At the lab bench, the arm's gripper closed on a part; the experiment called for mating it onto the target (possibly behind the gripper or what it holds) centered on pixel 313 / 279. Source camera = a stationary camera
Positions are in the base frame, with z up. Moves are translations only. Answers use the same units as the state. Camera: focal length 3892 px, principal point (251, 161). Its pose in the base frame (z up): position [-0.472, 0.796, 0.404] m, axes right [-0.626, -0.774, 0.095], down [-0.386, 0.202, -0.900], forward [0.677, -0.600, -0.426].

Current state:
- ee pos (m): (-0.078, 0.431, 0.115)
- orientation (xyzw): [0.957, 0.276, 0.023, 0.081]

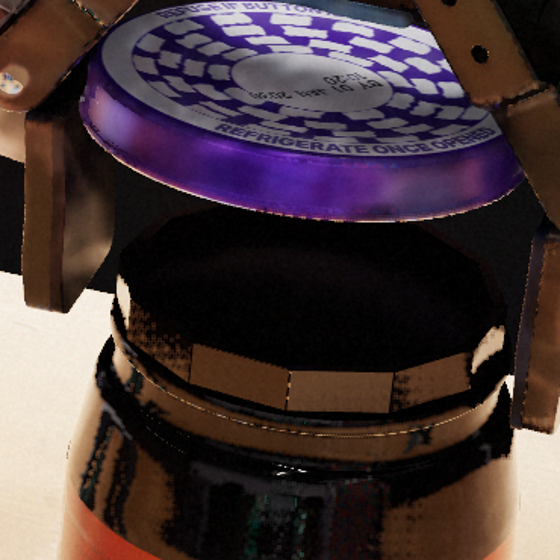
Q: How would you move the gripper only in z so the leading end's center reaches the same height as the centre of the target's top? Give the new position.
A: (-0.078, 0.431, 0.086)
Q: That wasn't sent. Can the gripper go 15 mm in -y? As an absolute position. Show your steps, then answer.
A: Now at (-0.078, 0.431, 0.115)
Move by (0.000, -0.015, 0.000)
x: -0.078 + 0.000 = -0.078
y: 0.431 - 0.015 = 0.416
z: 0.115 + 0.000 = 0.115
So: (-0.078, 0.416, 0.115)
